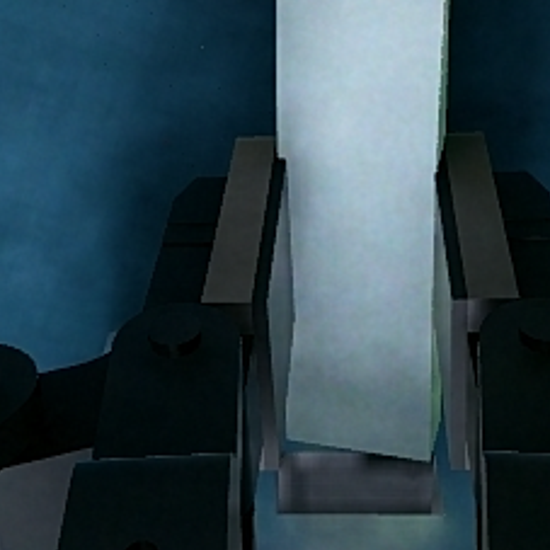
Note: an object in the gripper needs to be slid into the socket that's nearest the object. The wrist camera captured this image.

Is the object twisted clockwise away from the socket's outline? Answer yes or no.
Yes
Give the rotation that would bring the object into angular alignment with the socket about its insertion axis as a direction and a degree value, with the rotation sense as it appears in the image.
anticlockwise 15 deg
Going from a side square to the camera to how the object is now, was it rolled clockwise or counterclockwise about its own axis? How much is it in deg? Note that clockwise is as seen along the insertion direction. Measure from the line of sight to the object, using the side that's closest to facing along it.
Clockwise, 13 degrees
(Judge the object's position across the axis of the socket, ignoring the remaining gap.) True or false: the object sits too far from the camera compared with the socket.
True
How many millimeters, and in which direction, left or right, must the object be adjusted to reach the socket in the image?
0.9 mm, left
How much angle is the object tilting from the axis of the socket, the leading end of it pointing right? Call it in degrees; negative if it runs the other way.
0
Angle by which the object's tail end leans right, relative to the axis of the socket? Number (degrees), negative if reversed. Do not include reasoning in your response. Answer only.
0
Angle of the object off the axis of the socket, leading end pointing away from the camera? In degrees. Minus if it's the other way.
0
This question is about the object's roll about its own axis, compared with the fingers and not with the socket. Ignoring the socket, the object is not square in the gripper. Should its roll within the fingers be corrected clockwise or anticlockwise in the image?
Anticlockwise
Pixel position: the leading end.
[364, 430]
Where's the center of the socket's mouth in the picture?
[357, 482]
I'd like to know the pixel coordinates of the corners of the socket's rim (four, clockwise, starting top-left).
[275, 451], [436, 451], [445, 514], [272, 514]
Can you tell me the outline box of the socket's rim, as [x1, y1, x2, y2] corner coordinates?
[272, 451, 445, 514]
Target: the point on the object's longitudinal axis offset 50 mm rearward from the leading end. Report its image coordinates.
[367, 82]
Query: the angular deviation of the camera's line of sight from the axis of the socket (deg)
50 degrees
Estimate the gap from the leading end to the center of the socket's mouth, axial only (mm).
4.4 mm
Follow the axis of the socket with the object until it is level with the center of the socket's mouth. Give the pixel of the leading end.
[364, 457]
